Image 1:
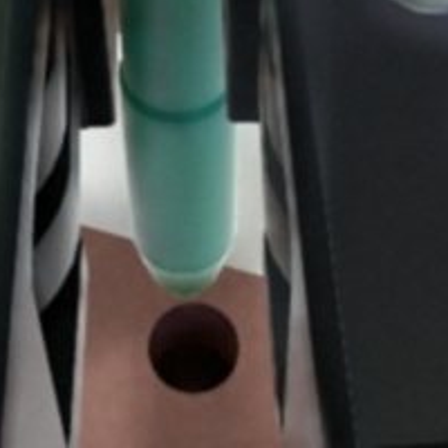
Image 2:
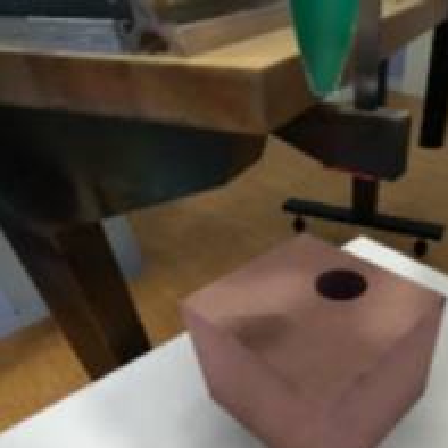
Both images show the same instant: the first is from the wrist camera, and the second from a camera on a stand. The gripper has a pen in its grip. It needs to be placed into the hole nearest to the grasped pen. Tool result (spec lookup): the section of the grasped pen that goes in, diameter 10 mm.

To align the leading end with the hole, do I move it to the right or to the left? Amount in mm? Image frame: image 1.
1 mm right
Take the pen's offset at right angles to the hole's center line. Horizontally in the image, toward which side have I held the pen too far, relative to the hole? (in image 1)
The left.
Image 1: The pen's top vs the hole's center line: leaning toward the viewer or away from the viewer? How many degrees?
6 degrees away
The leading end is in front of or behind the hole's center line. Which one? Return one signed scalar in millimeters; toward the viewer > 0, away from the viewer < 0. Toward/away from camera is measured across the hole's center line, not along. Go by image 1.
4
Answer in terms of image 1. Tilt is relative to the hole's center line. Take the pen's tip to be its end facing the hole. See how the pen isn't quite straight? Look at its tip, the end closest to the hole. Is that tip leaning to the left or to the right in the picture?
Right
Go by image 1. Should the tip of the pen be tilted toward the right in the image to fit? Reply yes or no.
no
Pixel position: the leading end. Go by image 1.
[186, 286]
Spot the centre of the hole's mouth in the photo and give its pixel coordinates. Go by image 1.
[193, 347]
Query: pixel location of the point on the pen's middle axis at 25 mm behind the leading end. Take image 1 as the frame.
[181, 167]
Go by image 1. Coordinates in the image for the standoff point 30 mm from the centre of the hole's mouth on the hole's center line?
[199, 264]
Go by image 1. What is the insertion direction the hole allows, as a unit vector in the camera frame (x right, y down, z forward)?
[-0.05, 0.53, 0.85]
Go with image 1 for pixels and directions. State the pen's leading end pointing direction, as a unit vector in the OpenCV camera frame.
[-0.02, 0.62, 0.78]
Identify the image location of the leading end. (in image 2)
[324, 94]
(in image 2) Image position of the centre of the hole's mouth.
[341, 284]
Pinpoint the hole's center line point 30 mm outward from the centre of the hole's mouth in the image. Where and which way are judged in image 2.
[343, 124]
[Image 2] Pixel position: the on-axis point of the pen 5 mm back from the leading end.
[324, 51]
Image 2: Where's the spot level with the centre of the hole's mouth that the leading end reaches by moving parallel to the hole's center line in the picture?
[326, 293]
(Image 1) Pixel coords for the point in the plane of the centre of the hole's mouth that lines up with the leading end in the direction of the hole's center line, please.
[181, 380]
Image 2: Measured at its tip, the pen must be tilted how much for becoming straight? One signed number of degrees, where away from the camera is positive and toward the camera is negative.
+7°
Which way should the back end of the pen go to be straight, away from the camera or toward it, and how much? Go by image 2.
Toward the camera, 7 degrees.
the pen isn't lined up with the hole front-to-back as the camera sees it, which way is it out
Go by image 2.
forward, toward the camera
